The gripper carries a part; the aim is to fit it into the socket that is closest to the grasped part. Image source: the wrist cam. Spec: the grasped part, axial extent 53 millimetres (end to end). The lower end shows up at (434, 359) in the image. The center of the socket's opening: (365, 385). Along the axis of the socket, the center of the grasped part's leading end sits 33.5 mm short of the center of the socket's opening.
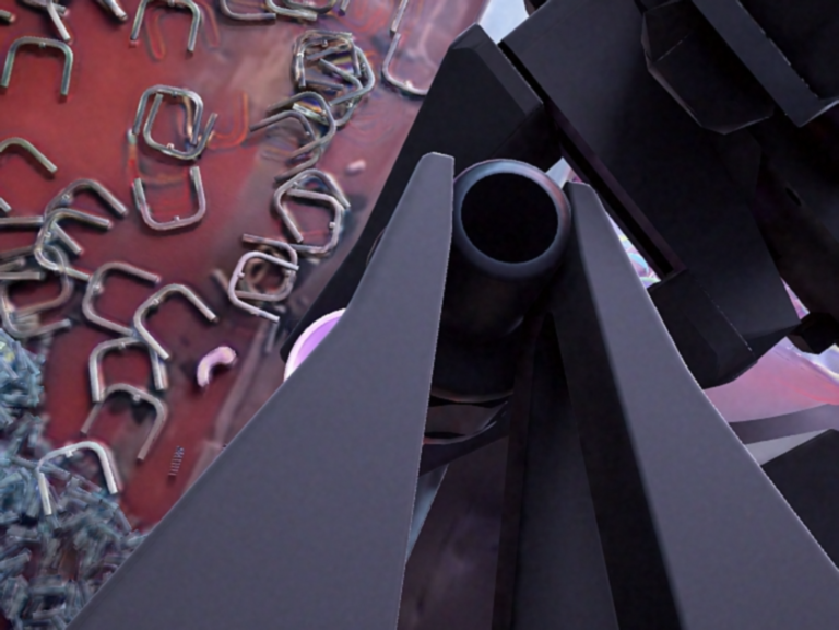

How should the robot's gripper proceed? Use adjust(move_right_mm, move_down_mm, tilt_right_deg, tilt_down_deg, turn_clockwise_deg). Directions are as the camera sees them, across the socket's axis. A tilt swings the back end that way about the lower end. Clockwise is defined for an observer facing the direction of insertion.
adjust(-8.4, -0.7, -1, 6, 0)

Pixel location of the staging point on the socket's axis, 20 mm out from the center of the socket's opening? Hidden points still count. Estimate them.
(373, 367)

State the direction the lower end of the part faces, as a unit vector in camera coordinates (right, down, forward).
[-0.14, 0.33, 0.94]

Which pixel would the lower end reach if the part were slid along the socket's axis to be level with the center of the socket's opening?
(409, 389)

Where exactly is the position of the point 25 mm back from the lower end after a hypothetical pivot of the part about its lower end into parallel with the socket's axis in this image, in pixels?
(461, 325)

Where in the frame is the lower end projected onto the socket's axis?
(380, 353)
